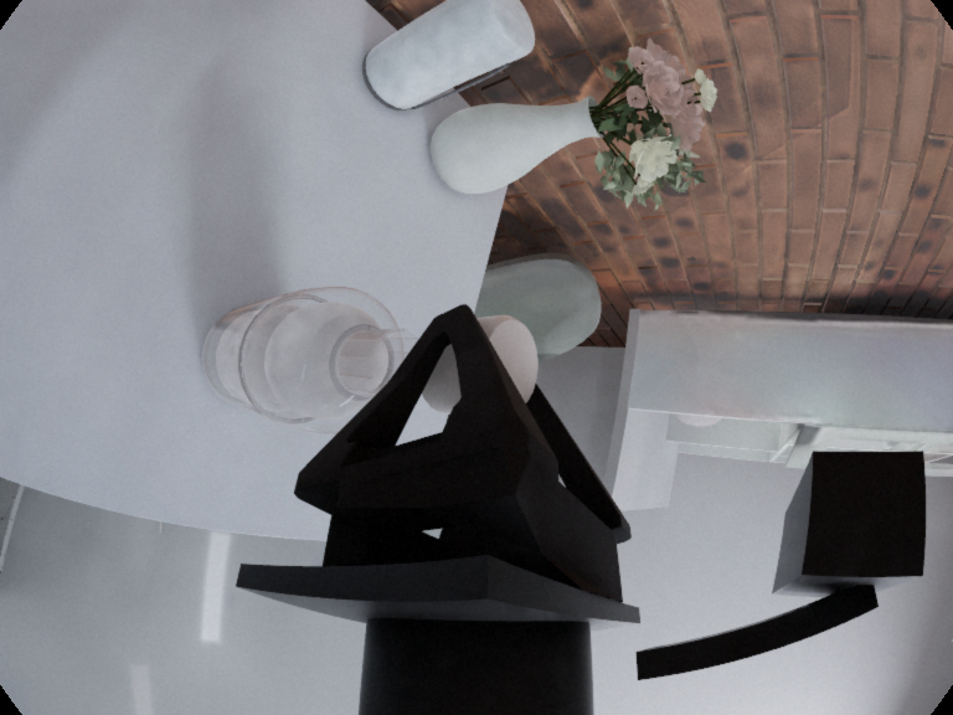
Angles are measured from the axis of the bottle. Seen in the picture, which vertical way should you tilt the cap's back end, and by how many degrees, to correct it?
Down, 3°

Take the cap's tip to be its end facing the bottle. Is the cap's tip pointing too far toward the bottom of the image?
Yes

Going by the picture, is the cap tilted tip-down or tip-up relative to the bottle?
tip-down

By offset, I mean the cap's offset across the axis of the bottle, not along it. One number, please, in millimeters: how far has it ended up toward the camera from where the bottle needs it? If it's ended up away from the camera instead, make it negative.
-4 mm

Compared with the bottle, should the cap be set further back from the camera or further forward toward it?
Further forward
